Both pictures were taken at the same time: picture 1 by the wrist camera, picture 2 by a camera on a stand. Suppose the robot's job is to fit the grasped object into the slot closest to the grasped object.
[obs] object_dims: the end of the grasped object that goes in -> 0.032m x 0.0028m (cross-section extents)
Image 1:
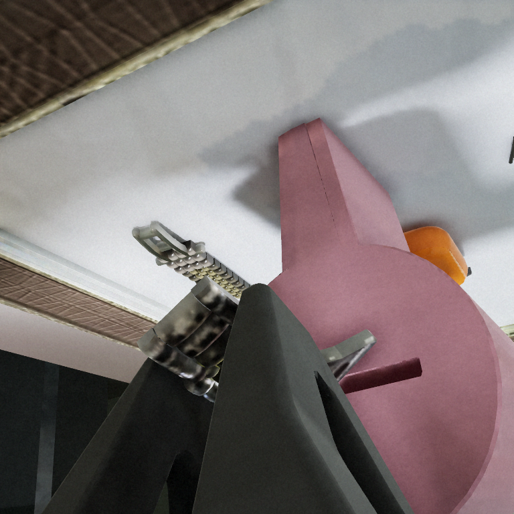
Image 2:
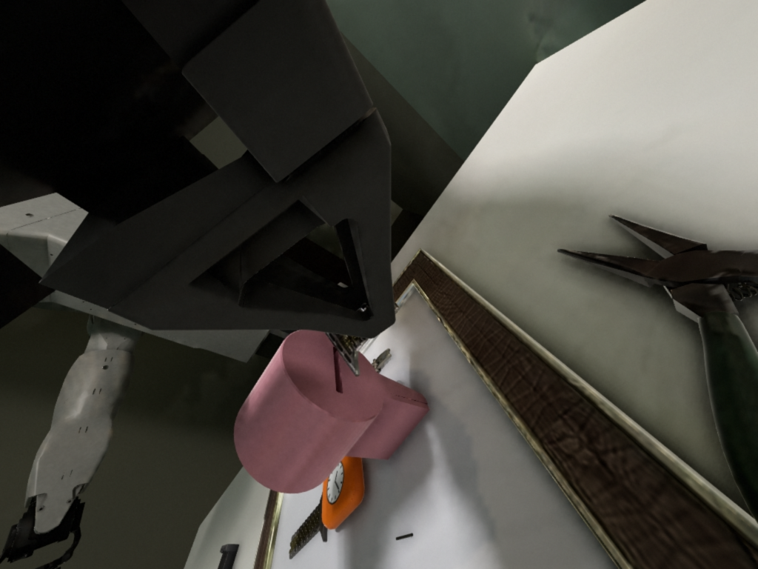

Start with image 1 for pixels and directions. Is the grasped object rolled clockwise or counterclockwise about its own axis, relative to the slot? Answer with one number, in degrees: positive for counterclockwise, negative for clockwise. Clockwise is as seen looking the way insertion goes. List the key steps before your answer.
Across its leading end, its midline runs from (256, 461) to (374, 336)
Matched to the slot, that would run from (246, 418) to (393, 378)
So it's rolled about 32° counterclockwise
So: +32

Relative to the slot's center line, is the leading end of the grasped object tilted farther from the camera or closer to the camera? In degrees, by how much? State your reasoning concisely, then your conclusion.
If it were straight, the grasped object would be seen about 29° from end-on
It's seen about 37° from end-on
Its rear end leans 37 - 29 = 8° farther from the camera, so its leading end points closer to the camera
So: closer, 8°

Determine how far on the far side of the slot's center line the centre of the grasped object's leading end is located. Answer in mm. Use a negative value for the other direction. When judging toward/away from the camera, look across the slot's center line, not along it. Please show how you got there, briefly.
Image 1: leading end at (314, 400), slot at (338, 386)
Image 2: leading end at (338, 351), slot at (337, 367)
Let g be the gap along the axis, d the offset away from image 1's camera, and s the offset downward in image 1
s ≈ 3.9 mm
In image 1 it looks 3.4 mm out along the axis: 0.46 g + 0.89 d - 0.03 s = 3.4
In image 2 it looks 6.1 mm out along the axis: 0.85 g + 0.53 d + 0.01 s = 6.1
Solving: g = 6.9 mm, d = 0.4 mm
So: +0.4

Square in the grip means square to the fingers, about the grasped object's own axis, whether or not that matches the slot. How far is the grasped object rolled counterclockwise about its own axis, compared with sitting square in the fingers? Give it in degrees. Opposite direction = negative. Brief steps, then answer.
Across its leading end, its midline runs from (256, 461) to (374, 336)
Square in the fingers, that would run from (247, 436) to (388, 359)
So it's rolled about 19° counterclockwise
So: +19
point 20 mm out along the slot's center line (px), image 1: (285, 366)
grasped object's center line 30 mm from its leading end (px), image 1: (199, 347)
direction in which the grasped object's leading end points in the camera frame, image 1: [0.62, 0.42, 0.66]
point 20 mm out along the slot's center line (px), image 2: (359, 336)
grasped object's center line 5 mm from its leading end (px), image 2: (345, 344)
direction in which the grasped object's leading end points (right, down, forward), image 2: [-0.64, 0.76, 0.05]
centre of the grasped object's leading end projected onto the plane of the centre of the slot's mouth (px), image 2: (331, 362)
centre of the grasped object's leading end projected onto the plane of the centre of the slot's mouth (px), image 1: (331, 405)

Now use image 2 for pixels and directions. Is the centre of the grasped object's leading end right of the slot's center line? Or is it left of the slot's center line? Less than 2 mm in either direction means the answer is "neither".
left
